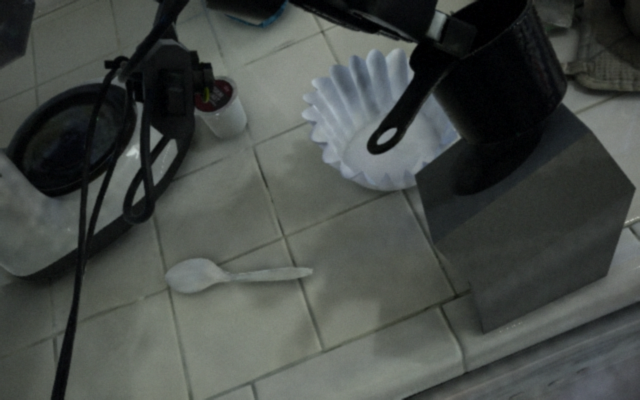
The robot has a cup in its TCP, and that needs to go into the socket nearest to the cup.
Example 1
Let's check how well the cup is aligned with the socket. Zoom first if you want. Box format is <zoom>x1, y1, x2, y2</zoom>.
<zoom>350, 10, 640, 300</zoom>
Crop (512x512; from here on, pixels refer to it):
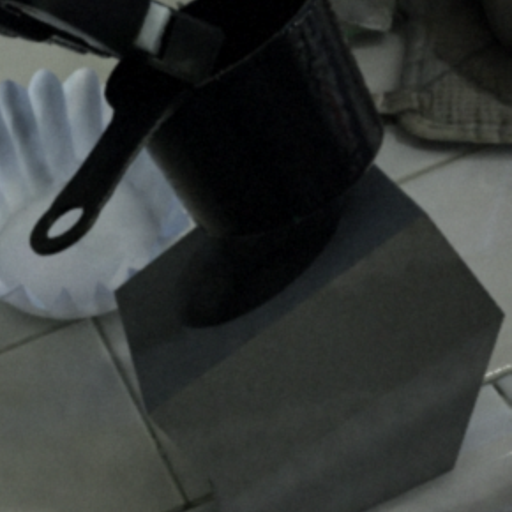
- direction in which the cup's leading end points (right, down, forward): [0.56, 0.72, 0.42]
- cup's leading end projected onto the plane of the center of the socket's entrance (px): x=315, y=211
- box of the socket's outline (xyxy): [170, 179, 343, 327]
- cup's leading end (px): x=287, y=176
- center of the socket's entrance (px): x=252, y=252
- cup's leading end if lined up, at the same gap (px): x=224, y=219

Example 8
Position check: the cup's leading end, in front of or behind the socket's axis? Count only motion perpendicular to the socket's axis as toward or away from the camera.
in front

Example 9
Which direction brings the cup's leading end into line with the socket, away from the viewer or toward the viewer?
away
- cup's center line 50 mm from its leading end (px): x=222, y=59
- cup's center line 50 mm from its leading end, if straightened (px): x=200, y=71

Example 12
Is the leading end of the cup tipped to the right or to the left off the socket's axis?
left

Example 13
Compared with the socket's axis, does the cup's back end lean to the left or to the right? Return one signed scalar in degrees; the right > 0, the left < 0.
9

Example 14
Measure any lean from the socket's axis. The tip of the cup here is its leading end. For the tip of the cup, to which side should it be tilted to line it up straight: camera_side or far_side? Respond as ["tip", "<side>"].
["tip", "camera_side"]
